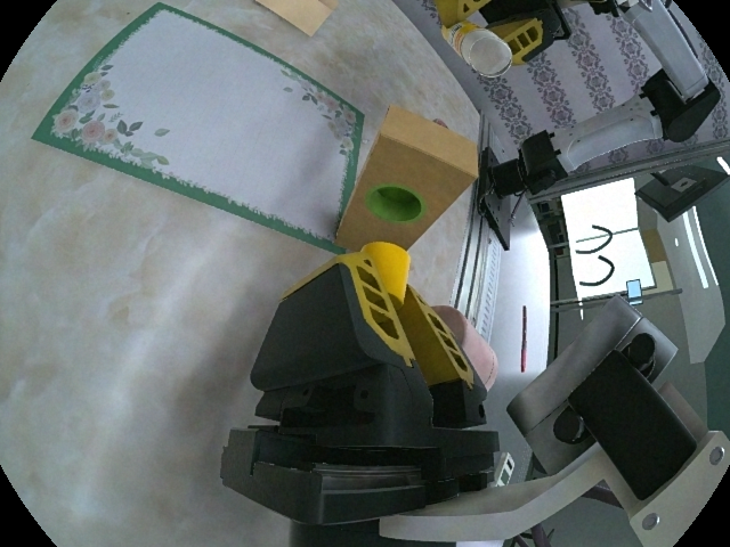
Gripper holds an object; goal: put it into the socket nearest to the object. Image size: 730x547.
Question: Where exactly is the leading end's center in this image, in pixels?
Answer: [385, 256]

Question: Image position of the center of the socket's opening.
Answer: [395, 205]

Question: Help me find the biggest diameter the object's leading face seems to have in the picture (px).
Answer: 50

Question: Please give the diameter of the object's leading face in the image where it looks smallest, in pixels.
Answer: 27

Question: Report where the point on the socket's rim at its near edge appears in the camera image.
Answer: [398, 187]

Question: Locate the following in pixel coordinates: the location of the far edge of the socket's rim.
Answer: [391, 220]

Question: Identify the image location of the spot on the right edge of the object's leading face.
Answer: [410, 262]

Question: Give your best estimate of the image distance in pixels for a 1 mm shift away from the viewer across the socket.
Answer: 1.1

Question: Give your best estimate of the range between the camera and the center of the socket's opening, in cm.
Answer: 16.4 cm

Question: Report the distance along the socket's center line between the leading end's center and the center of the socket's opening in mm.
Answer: 35.7 mm

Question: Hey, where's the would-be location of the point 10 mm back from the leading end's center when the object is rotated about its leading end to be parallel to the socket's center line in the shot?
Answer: [381, 274]

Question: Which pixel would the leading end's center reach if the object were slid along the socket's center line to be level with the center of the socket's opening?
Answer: [397, 202]

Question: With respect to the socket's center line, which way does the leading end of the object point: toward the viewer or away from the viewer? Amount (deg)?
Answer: 3.7° away

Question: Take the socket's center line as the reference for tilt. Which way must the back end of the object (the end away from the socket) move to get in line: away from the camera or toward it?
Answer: Away from the camera

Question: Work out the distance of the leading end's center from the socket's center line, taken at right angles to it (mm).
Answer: 2.8

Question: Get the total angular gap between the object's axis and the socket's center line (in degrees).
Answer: 3.8
